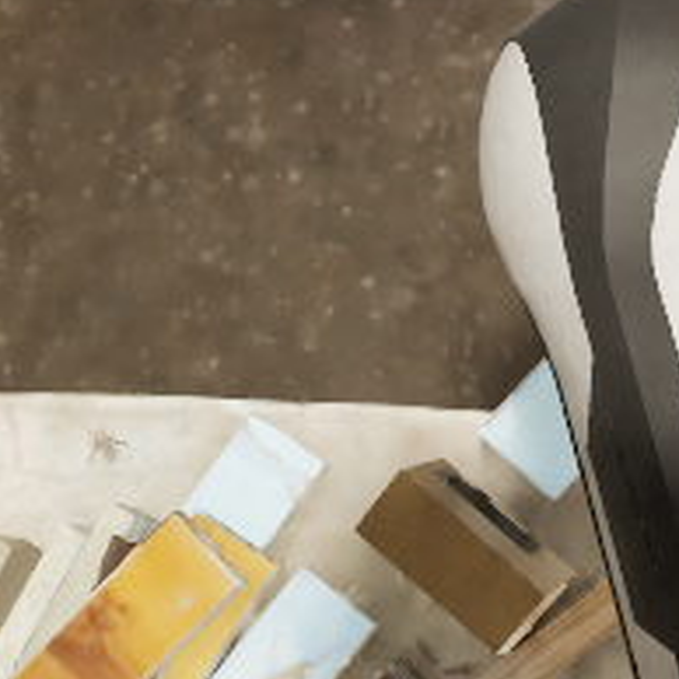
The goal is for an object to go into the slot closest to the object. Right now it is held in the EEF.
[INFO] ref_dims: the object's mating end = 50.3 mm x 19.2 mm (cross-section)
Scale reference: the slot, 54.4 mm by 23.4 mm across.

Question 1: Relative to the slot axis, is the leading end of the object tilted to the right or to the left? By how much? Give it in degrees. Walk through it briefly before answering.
Leading end at (519, 463)
30 mm back along its center line: (560, 420)
If it were straight, that would be at (558, 418)
The difference has a component of 2.9 px to the right
At about 2.06 px/mm, that's 2.9 / 2.06 = 1.4 mm
Its rear end leans asin(1.4 / 30) = 3° that way, so its leading end points to the left
Answer: Left, 3 degrees

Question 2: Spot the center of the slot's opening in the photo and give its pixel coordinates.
(488, 509)

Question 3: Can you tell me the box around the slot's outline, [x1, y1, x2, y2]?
[441, 473, 534, 548]

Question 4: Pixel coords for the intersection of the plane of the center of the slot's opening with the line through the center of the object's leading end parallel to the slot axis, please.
(478, 512)
